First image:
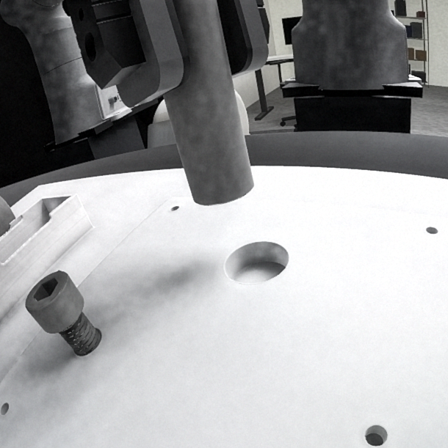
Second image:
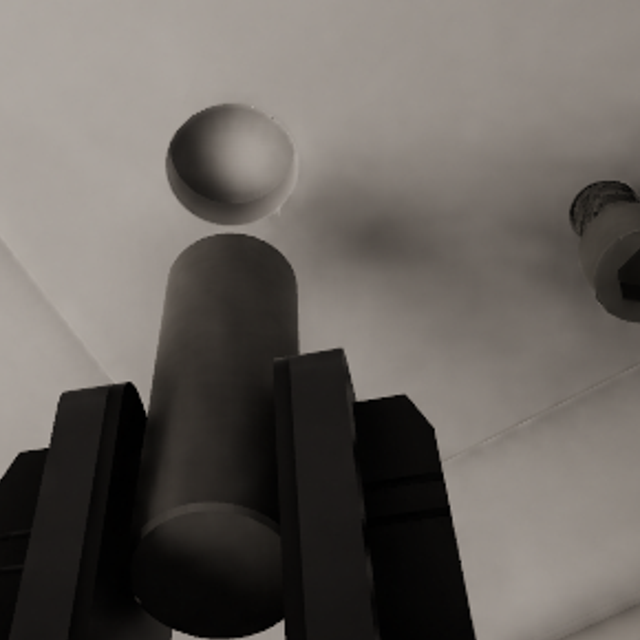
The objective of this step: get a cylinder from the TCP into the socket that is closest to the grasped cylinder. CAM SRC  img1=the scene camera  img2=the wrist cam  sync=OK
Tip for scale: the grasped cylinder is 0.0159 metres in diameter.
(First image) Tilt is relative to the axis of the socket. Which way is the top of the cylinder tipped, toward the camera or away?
away

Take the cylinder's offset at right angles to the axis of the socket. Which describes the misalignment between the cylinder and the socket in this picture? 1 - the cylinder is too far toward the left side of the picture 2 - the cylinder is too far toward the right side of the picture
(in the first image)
1

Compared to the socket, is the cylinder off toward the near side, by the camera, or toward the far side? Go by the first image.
Toward the far side, 8 mm.

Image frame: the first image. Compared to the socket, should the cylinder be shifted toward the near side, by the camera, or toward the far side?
Toward the near side, 8 mm.

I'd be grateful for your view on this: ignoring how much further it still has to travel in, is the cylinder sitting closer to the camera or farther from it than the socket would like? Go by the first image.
farther
